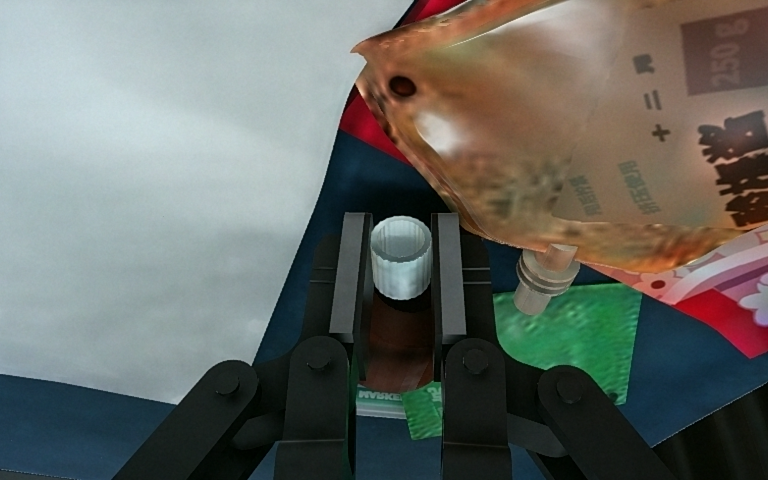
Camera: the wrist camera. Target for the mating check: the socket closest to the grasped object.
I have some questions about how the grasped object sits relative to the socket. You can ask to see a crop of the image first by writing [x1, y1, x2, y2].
[310, 200, 450, 340]
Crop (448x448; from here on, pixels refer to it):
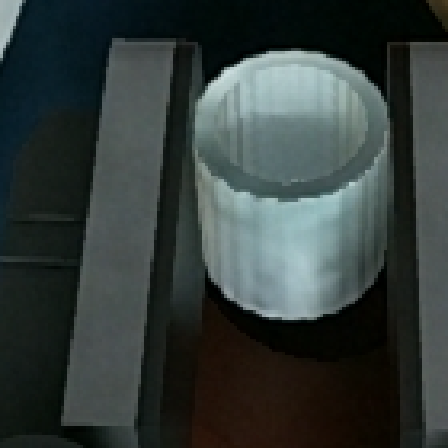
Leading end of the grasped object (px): (294, 248)
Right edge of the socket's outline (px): (418, 302)
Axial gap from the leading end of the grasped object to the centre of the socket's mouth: 5.5 mm
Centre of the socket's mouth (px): (310, 262)
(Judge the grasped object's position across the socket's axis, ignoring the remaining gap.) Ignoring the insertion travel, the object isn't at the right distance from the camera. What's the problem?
It's too close to the camera.
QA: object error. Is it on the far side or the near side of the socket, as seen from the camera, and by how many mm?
Near side, 3.3 mm
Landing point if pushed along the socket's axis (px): (281, 284)
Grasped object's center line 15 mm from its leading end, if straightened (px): (333, 138)
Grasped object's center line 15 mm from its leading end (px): (290, 134)
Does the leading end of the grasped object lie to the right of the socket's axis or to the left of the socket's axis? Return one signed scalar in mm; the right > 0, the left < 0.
-1.7
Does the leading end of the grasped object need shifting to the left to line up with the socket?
No
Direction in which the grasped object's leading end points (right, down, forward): [0.04, 0.64, 0.77]
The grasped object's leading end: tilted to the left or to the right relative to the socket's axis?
Right
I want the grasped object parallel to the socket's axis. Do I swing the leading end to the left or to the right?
Left
